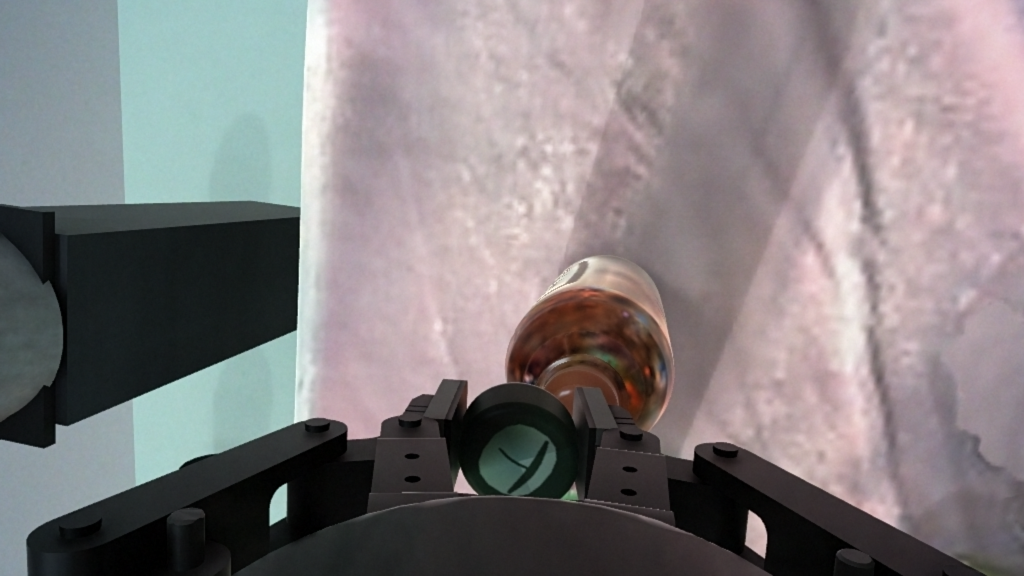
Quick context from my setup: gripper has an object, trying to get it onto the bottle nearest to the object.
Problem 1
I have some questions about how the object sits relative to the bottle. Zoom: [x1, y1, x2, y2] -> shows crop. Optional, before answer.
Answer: [430, 300, 690, 560]
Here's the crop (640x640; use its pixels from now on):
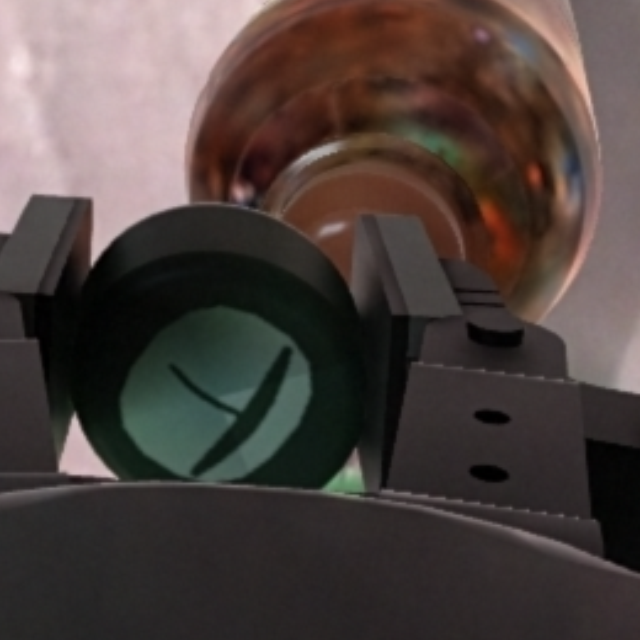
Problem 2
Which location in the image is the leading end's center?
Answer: (218, 323)
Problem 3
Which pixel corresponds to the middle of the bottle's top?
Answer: (361, 283)
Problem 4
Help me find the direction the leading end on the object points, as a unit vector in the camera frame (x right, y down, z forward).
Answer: [0.04, -0.24, 0.97]
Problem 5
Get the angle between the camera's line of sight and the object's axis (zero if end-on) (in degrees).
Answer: 27°
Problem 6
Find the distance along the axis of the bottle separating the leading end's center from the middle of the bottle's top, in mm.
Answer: 36.4 mm
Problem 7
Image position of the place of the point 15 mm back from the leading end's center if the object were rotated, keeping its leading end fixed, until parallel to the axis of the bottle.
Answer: (193, 378)
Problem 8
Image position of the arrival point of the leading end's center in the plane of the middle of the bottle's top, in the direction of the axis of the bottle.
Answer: (264, 223)
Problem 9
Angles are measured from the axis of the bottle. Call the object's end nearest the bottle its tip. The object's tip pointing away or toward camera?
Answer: toward
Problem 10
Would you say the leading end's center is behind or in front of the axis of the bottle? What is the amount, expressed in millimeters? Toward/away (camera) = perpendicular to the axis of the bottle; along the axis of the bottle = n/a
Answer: In front, 3.2 mm
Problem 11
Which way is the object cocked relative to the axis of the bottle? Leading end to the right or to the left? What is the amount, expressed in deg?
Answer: Left, 9°
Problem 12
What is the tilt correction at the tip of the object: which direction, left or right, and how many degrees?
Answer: Right, 9°
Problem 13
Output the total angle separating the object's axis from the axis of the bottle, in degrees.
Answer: 10°
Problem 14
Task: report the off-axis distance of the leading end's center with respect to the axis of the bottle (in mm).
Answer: 14.9 mm
